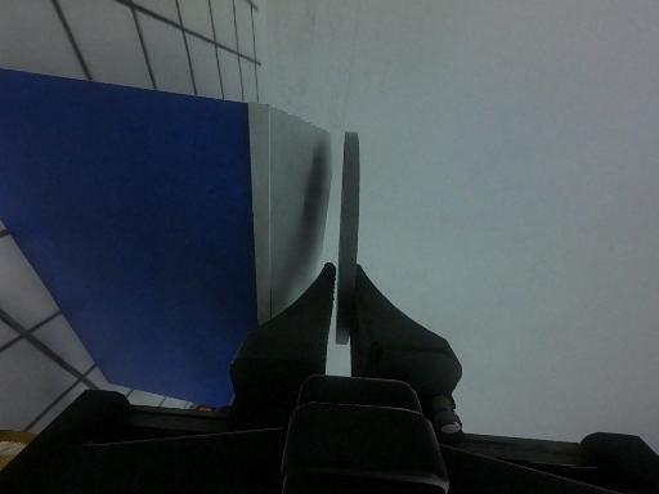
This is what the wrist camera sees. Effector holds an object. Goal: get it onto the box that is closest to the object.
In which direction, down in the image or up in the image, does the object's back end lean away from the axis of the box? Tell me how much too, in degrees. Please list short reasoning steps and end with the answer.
Leading end at (339, 240)
10 mm back along its center line: (352, 240)
If it were straight, that would be at (352, 242)
The difference has a component of 1.6 px up in the image
At about 1.26 px/mm, that's 1.6 / 1.26 = 1.3 mm
Its back end leans asin(1.3 / 10) = 7° that way, so its leading end points down in the image
Answer: up, 7 degrees
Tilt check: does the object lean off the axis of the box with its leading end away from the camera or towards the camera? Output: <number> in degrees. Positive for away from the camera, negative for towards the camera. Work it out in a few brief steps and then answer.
If it were straight, the object would be seen about 89° from end-on
It's seen about 90° from end-on
Its back end leans 90 - 89 = 1° away from the camera, so its leading end points towards the camera
Answer: -1
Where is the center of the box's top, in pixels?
(312, 247)
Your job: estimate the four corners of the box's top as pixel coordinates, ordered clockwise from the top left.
(268, 101), (337, 135), (319, 271), (271, 429)
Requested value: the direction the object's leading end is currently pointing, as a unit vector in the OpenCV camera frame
[-1.00, -0.05, 0.04]
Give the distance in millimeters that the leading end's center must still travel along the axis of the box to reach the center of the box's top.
22.1 mm
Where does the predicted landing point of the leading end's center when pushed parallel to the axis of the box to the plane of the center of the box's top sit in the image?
(312, 235)
